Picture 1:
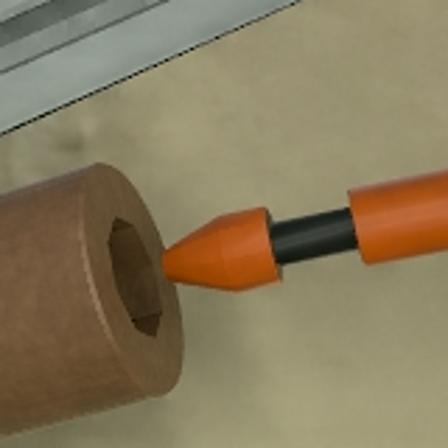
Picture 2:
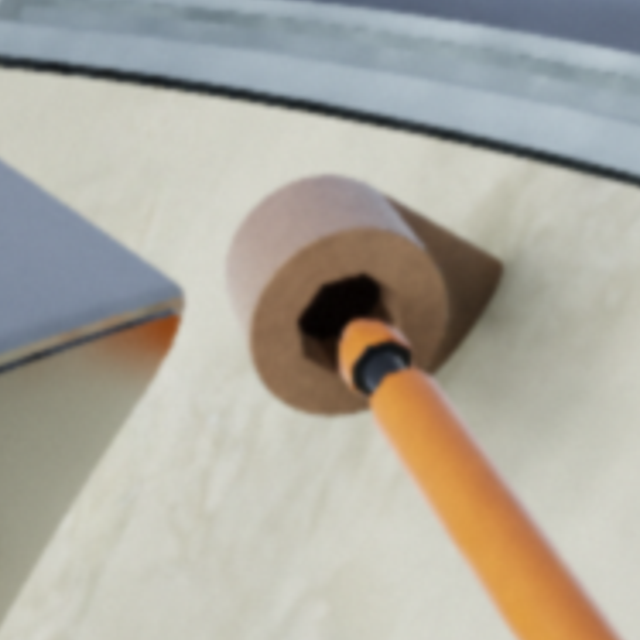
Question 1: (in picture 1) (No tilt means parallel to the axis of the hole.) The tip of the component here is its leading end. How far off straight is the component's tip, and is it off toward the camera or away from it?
8°, toward the camera

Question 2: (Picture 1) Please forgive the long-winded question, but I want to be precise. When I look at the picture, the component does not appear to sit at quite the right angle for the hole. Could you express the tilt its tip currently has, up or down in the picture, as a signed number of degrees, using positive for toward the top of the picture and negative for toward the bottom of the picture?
+5°

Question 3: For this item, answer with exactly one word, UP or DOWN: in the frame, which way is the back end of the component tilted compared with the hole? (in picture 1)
DOWN

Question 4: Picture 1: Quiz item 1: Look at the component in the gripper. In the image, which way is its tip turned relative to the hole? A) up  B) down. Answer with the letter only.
A
